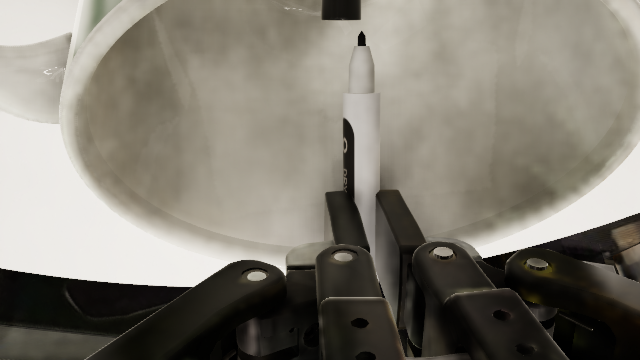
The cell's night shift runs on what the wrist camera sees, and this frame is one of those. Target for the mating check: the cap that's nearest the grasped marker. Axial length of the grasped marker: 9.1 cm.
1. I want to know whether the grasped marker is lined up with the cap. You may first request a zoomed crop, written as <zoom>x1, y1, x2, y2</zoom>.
<zoom>290, 0, 430, 140</zoom>
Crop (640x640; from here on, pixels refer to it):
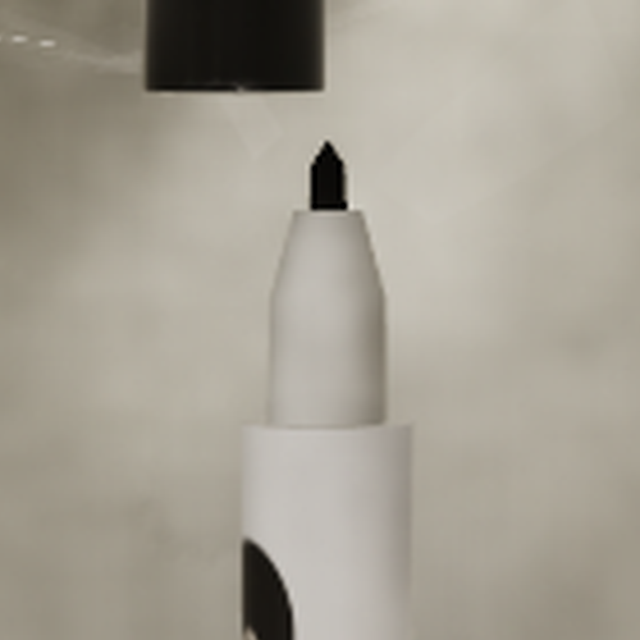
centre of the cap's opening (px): (234, 92)
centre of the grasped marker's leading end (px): (328, 138)
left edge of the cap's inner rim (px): (167, 92)
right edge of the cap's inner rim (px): (301, 92)
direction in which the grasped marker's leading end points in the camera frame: [-0.01, -0.98, -0.22]
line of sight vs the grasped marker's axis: 89°
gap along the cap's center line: 2.5 mm
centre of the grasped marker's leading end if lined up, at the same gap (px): (233, 138)
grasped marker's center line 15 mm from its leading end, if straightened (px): (324, 404)
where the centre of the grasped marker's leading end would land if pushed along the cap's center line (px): (328, 93)
